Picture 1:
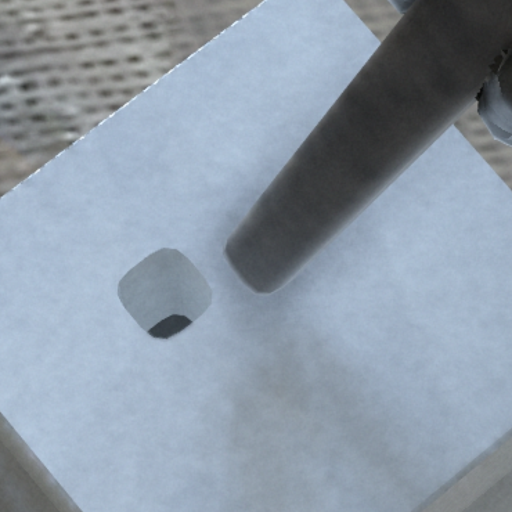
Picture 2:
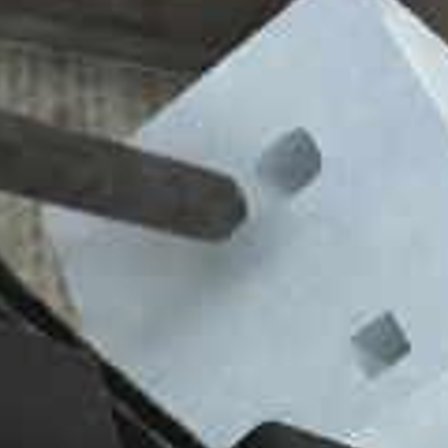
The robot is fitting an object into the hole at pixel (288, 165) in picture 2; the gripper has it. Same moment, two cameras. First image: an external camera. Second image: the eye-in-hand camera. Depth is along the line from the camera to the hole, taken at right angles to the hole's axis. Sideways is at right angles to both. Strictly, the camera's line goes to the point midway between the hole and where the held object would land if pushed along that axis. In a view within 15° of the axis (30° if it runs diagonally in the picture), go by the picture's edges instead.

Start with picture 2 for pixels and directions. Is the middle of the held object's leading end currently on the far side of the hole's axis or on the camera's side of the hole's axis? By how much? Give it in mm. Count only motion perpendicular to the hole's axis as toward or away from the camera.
camera's side, 5.3 mm
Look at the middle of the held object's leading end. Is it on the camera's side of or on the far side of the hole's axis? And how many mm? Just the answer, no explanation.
camera's side, 5.3 mm
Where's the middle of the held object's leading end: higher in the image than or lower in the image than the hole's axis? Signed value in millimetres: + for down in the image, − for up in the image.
8.5
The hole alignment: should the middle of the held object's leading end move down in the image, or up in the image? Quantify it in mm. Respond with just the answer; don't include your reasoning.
up, 8.5 mm
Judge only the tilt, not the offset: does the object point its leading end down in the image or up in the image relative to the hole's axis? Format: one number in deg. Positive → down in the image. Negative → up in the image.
-12
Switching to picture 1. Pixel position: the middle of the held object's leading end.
(262, 257)
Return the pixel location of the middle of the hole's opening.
(164, 293)
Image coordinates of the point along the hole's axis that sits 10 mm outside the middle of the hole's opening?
(160, 263)
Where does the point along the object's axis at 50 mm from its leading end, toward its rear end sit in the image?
(406, 98)
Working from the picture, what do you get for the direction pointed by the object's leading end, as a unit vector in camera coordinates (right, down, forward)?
[-0.27, 0.13, 0.95]
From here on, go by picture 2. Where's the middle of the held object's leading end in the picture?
(226, 211)
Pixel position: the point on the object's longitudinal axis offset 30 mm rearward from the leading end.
(32, 159)
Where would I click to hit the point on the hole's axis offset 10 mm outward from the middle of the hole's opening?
(240, 131)
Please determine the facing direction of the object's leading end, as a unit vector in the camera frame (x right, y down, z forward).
[0.76, 0.19, 0.62]
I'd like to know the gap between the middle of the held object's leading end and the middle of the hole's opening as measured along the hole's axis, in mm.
10.0 mm
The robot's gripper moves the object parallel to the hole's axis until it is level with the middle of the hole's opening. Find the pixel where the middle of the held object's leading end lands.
(275, 243)
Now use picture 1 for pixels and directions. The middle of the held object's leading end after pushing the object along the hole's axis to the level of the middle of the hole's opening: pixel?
(261, 286)
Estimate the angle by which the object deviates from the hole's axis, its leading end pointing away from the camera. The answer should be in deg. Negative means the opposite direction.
5
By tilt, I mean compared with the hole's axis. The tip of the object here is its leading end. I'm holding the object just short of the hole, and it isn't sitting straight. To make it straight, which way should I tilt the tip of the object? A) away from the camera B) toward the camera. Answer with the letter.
B
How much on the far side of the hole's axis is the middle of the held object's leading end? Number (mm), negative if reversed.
0.1
